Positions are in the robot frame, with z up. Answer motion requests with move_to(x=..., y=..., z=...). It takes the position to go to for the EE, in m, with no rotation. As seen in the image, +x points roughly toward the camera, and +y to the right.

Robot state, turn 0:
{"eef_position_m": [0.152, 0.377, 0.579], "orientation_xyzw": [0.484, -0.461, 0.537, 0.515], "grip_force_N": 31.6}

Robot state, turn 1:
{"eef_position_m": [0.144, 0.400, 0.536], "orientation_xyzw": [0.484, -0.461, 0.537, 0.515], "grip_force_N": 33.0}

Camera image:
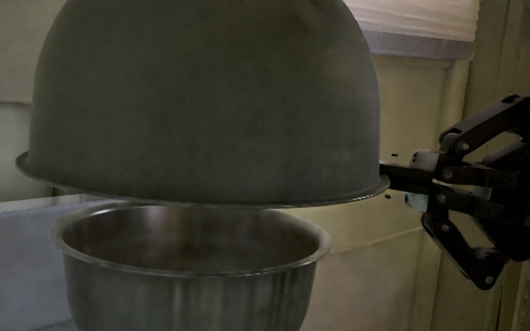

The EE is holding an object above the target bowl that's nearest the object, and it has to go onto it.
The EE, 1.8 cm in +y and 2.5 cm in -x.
move_to(x=0.119, y=0.418, z=0.536)

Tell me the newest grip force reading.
33.0 N

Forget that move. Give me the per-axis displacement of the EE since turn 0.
[-0.008, 0.023, -0.043]

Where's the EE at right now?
[0.144, 0.400, 0.536]
